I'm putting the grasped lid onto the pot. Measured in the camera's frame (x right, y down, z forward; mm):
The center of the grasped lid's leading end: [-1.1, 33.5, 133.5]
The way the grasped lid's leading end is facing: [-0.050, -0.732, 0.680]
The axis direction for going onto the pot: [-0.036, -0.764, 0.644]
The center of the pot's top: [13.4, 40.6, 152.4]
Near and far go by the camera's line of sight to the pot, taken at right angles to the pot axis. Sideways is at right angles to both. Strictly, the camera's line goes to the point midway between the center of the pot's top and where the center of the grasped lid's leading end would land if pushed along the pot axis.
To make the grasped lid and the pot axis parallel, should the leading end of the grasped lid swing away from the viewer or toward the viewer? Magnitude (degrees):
Toward, 2.7 degrees
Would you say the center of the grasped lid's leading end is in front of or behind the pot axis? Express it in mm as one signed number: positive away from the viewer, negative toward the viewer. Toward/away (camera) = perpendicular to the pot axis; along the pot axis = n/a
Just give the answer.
-19.9
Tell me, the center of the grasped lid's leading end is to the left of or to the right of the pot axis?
Left
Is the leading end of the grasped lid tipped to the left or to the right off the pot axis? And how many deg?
Left, 0.9 degrees
